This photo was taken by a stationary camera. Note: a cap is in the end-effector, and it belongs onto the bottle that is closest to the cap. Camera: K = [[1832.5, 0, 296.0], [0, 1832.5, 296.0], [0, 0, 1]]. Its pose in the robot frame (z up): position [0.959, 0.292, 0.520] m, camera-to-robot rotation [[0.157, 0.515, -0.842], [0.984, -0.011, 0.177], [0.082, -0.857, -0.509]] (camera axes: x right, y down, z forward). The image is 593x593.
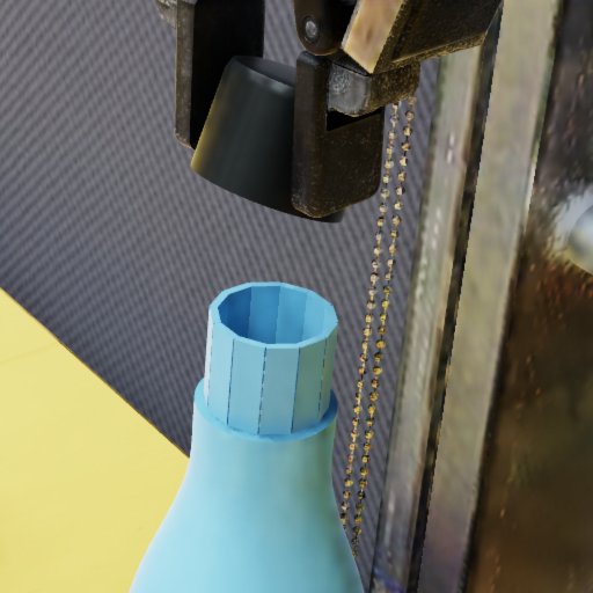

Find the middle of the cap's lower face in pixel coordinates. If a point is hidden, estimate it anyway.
(266,192)

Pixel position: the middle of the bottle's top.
(273,313)

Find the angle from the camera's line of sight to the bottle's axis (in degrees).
59 deg

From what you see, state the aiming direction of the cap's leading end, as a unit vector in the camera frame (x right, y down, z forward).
[-0.34, 0.92, 0.21]

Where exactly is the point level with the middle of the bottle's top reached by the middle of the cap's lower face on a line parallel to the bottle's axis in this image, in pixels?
(255,332)

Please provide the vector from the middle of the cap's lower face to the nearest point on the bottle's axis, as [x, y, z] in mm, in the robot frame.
[-8.5, 5.9, 0.0]

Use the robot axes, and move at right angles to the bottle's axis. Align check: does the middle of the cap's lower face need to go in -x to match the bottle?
yes

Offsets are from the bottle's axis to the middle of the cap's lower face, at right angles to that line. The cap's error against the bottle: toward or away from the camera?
Toward

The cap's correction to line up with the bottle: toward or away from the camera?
Away

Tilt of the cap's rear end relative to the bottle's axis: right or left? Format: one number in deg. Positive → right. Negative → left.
15

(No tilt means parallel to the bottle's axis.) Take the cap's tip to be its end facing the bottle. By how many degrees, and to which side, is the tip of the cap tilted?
15° to the left

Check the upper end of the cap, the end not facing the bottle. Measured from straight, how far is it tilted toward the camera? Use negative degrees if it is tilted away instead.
-18°

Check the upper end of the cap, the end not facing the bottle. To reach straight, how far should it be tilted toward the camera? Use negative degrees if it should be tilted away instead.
18°
